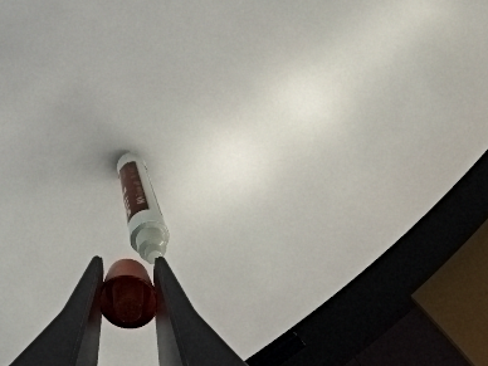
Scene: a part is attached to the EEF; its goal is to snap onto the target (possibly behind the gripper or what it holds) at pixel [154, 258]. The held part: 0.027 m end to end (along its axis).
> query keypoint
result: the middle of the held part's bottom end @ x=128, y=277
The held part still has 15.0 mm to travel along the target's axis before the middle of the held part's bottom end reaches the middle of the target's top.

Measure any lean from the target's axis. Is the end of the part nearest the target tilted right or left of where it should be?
right

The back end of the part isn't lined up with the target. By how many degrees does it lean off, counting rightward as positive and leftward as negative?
-7°

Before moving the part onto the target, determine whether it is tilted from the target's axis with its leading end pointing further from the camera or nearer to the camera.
further

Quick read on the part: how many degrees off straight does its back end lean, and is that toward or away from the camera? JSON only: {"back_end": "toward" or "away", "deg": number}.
{"back_end": "toward", "deg": 15}

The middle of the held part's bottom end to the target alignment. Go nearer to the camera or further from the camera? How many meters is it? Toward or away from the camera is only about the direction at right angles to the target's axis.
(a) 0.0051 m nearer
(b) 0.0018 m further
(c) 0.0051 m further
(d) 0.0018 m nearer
c

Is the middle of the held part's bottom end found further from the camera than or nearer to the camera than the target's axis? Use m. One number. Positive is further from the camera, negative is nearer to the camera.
-0.0051
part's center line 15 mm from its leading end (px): x=125, y=295
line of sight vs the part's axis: 23 deg
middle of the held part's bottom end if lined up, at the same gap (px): x=161, y=280
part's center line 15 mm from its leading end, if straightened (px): x=133, y=303
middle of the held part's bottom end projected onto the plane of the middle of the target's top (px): x=123, y=255
